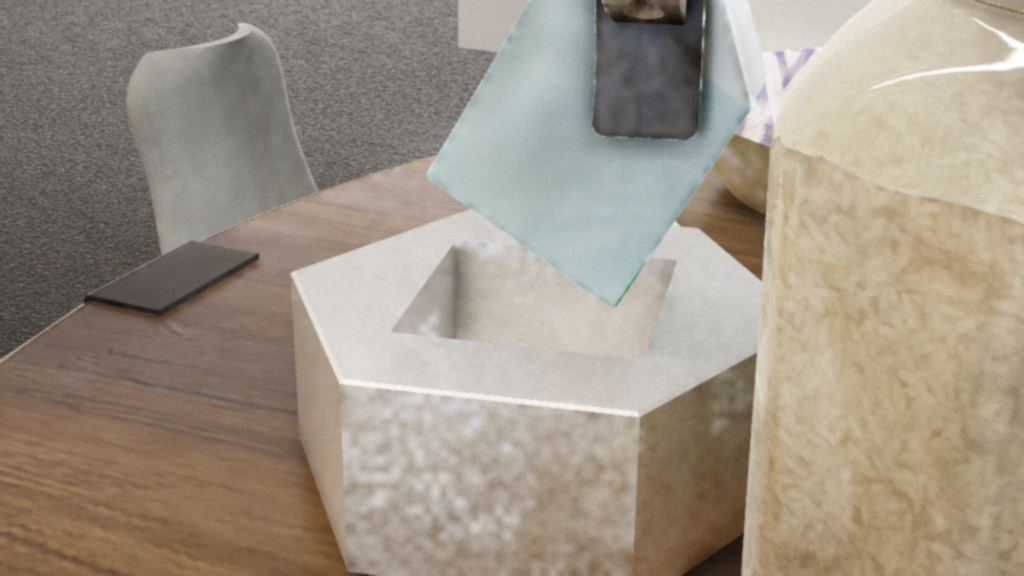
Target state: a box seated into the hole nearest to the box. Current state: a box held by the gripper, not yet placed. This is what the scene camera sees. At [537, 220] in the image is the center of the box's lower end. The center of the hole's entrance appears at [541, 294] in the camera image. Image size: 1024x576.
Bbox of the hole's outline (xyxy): [388, 240, 677, 359]
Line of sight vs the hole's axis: 67 degrees
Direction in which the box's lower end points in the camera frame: [-0.52, 0.78, 0.34]
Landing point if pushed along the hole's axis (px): [536, 286]
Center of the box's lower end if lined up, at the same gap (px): [542, 226]
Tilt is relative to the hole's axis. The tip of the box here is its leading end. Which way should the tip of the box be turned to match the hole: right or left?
Right
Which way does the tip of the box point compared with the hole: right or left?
Left
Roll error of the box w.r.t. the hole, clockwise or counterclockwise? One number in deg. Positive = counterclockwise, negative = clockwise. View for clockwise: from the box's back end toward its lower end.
-1
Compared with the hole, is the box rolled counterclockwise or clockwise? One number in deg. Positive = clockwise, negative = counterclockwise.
1
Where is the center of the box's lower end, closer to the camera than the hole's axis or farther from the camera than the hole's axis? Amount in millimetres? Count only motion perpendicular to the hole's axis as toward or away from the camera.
4.4 mm farther
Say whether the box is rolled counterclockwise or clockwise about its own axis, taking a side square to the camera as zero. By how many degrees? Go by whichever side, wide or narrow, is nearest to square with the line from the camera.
2 degrees clockwise
